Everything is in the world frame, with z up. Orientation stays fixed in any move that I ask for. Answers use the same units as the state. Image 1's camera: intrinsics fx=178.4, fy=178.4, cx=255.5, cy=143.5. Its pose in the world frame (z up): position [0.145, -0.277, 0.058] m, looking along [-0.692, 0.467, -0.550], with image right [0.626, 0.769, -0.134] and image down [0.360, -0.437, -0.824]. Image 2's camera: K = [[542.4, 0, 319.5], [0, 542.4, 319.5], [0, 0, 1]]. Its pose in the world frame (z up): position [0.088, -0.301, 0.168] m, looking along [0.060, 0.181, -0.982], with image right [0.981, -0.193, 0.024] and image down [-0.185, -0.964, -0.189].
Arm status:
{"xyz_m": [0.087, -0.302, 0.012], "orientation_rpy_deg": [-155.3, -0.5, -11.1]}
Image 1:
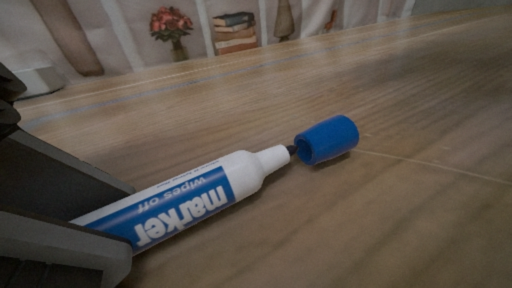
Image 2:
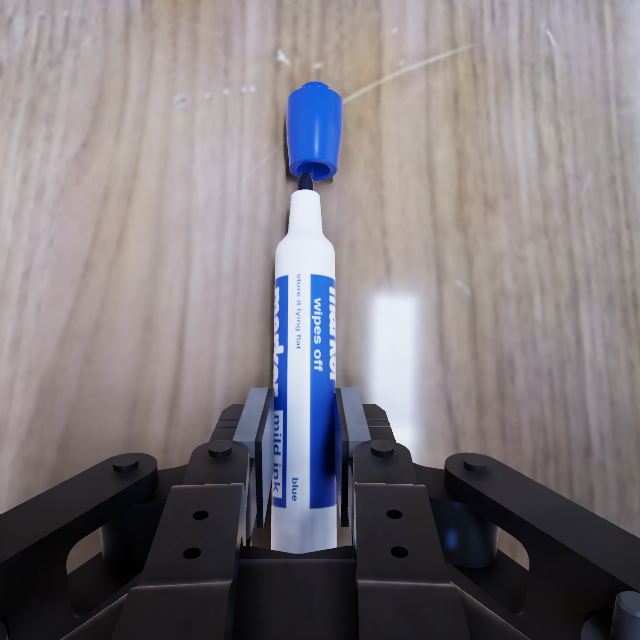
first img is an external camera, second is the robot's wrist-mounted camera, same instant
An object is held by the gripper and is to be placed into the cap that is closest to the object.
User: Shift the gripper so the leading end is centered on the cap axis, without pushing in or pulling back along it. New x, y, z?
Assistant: [0.090, -0.303, 0.012]
